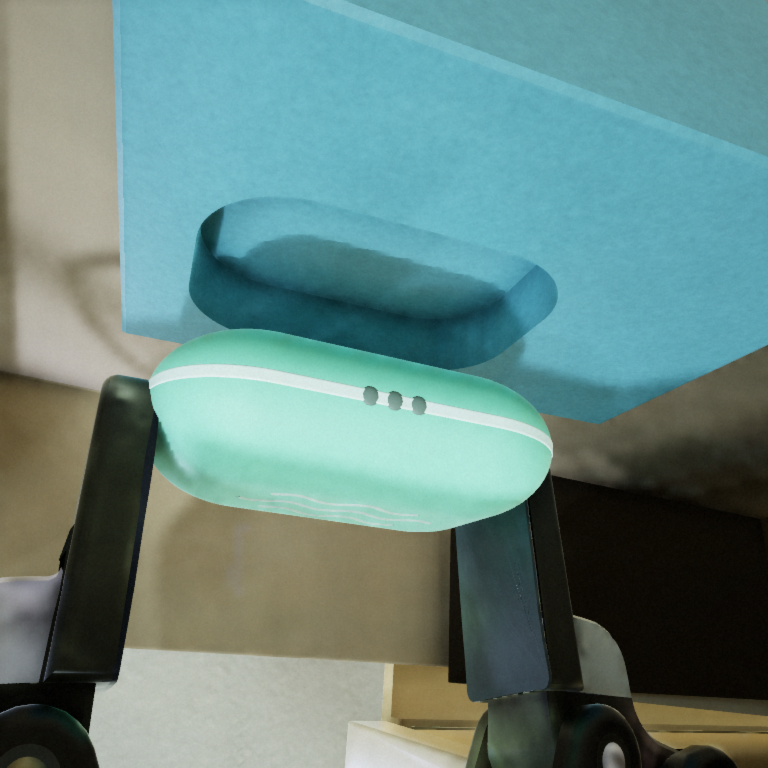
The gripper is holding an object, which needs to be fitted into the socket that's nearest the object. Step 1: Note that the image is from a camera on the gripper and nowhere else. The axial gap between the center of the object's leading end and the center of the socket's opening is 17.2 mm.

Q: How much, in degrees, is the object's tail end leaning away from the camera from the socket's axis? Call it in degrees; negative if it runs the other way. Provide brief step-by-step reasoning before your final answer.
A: If it were straight, the object would be seen about 67° from end-on
It's seen about 68° from end-on
Its tail end leans 68 - 67 = 1° away from the camera, so its leading end points towards the camera
So: 1
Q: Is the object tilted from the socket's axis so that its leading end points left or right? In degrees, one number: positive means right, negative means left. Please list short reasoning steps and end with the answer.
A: Leading end at (351, 381)
20 mm back along its center line: (338, 502)
If it were straight, that would be at (341, 501)
The difference has a component of 3.3 px left
At about 6.56 px/mm, that's 3.3 / 6.56 = 0.5 mm
Its tail end leans asin(0.5 / 20) = 1° that way, so its leading end points right
So: 1
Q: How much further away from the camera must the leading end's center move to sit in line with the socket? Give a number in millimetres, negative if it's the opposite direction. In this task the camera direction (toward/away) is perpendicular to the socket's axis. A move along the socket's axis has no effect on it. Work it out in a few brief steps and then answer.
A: Leading end at (351, 381), socket at (369, 302)
Gap along the axis ≈ 17.2 mm
Pushed straight in, it lands at (358, 291)
Its miss has a component of 10.3 px towards the camera
Scale that way ≈ 2.88 px/mm
Offset = 10.3 / 2.88 = 3.6 mm
So: 3.6
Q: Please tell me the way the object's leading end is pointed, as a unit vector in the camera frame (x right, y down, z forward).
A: [0.08, -0.93, 0.37]
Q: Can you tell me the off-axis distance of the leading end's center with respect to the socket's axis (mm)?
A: 4.2 mm
